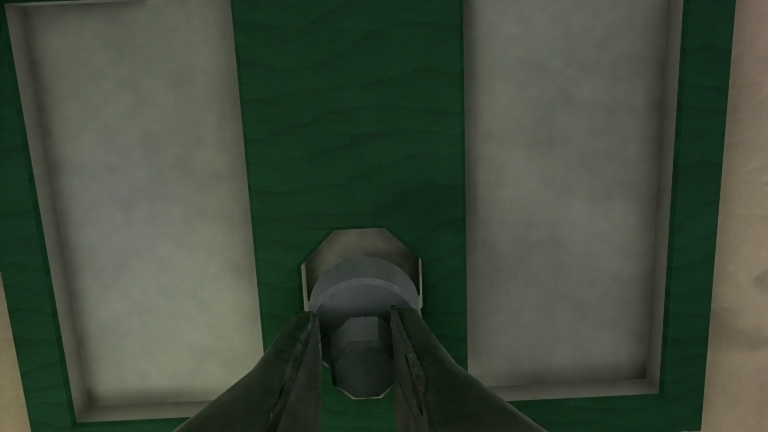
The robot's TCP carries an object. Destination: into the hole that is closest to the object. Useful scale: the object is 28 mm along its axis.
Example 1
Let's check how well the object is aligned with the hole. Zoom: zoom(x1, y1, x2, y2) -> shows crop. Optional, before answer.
zoom(170, 172, 430, 432)
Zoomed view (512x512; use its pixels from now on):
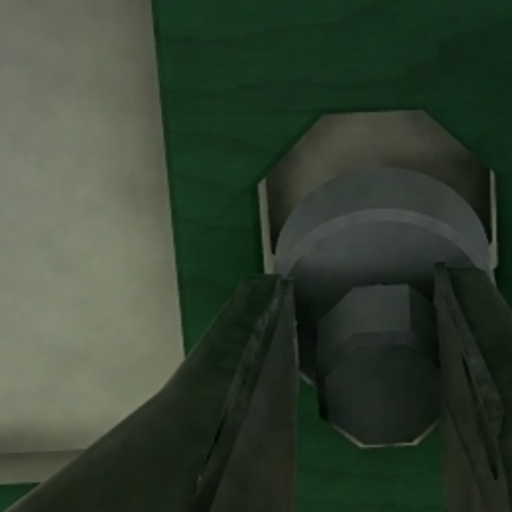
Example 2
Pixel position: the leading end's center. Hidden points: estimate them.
(382, 260)
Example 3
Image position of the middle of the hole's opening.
(378, 228)
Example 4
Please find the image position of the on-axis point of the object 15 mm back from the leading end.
(384, 326)
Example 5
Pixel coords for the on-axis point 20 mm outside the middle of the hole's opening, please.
(377, 292)
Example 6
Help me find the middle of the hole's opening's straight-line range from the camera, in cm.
16.4 cm
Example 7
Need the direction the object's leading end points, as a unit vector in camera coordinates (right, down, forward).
[-0.04, -0.37, 0.93]
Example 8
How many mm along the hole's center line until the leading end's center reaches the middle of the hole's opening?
2.9 mm
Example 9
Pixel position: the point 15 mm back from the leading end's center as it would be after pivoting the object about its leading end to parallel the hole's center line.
(381, 310)
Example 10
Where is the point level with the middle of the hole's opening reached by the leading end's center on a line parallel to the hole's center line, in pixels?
(382, 251)
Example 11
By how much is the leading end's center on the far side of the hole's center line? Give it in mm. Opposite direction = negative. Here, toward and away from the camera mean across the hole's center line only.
3.1
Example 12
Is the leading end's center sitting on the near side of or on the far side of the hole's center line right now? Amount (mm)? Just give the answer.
3.1 mm to the far side
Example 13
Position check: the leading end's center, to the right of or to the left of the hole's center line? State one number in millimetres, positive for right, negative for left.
0.6
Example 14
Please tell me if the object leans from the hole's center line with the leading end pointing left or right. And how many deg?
1° left
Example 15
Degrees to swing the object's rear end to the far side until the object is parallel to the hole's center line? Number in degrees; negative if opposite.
-8
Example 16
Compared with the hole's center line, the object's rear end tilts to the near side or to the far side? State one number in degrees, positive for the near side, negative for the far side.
-8
